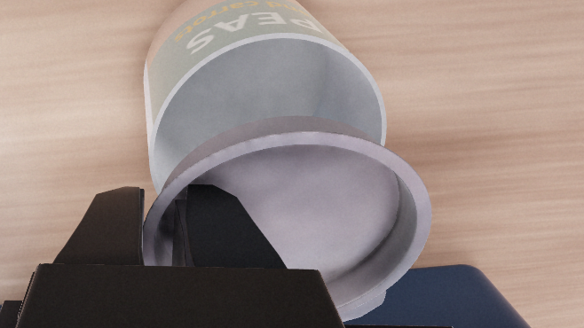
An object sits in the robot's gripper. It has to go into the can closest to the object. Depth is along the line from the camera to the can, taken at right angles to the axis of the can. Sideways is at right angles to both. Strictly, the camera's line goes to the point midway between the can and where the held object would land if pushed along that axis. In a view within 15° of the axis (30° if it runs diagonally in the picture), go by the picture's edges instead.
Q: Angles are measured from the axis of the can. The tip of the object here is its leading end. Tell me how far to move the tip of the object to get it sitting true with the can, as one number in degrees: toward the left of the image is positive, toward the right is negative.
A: 7°
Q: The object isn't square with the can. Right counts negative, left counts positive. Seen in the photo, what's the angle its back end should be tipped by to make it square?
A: -7°
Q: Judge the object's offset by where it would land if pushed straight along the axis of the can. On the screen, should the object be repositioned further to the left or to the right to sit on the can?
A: It should be repositioned further to the right.
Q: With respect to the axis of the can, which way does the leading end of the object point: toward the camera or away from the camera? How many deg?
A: Toward, 8 deg
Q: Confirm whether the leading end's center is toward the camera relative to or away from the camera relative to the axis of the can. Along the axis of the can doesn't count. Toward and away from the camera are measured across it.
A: Away
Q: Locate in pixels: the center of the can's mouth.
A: (267, 154)
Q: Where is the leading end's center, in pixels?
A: (275, 217)
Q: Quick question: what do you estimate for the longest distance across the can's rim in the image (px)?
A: 237 px
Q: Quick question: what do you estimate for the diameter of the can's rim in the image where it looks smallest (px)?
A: 198 px
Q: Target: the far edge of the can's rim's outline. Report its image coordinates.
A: (300, 236)
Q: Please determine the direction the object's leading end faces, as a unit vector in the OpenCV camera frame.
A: [-0.01, -0.73, 0.68]
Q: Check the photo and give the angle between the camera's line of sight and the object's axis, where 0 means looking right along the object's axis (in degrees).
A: 46 deg
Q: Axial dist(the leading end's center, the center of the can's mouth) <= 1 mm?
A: No
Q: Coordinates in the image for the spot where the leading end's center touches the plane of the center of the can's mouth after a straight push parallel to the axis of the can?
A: (261, 180)
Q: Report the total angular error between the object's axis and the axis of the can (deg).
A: 11 deg
